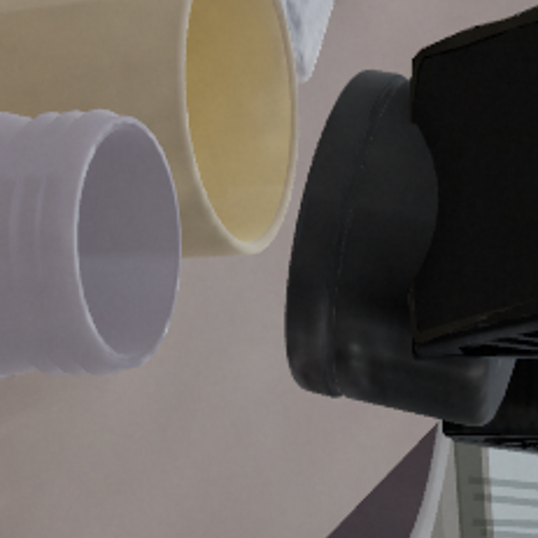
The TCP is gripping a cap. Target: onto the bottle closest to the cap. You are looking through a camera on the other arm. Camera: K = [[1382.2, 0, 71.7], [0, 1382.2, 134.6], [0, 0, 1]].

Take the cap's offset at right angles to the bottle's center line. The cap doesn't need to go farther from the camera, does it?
No, it doesn't.
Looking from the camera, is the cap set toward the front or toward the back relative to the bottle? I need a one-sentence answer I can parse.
It is set toward the back.
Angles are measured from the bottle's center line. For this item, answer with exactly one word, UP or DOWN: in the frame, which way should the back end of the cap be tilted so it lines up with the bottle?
UP
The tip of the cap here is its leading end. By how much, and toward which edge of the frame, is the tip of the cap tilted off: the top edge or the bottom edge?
13° toward the top edge
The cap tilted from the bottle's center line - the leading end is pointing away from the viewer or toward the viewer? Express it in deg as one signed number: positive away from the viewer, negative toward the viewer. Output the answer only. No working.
-4
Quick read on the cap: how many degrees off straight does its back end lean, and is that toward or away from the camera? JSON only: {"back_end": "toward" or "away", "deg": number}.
{"back_end": "away", "deg": 4}
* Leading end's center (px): (335, 228)
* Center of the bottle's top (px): (131, 241)
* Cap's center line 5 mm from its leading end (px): (388, 239)
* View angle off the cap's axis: 77 deg
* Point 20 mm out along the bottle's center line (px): (335, 239)
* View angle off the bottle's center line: 64 deg
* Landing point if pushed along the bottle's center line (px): (167, 231)
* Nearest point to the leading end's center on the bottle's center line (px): (307, 239)
